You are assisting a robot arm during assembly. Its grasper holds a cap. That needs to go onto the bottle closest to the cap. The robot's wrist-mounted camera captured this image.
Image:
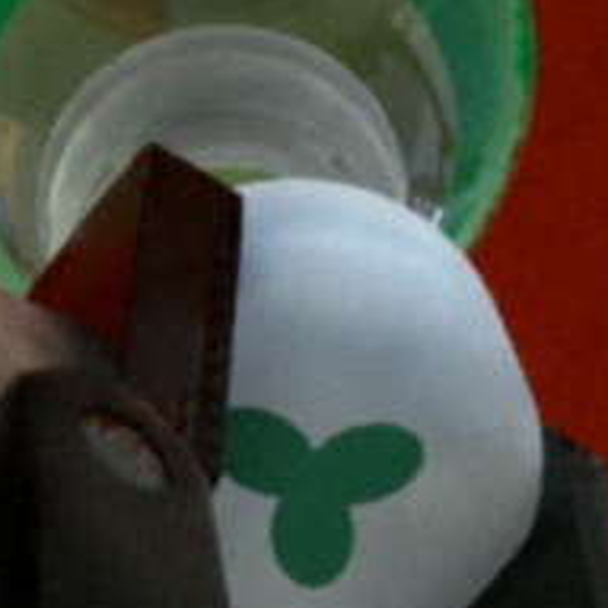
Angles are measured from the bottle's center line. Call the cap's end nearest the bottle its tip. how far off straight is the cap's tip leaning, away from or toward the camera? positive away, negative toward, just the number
+2°
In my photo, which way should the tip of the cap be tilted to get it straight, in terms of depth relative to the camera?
Toward the camera
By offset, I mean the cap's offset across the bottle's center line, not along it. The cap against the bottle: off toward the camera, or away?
toward the camera
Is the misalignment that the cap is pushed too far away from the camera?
No
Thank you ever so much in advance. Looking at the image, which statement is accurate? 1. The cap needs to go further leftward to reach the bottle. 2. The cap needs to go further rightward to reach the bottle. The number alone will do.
1
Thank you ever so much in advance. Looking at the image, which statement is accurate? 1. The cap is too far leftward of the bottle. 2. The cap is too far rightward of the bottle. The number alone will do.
2
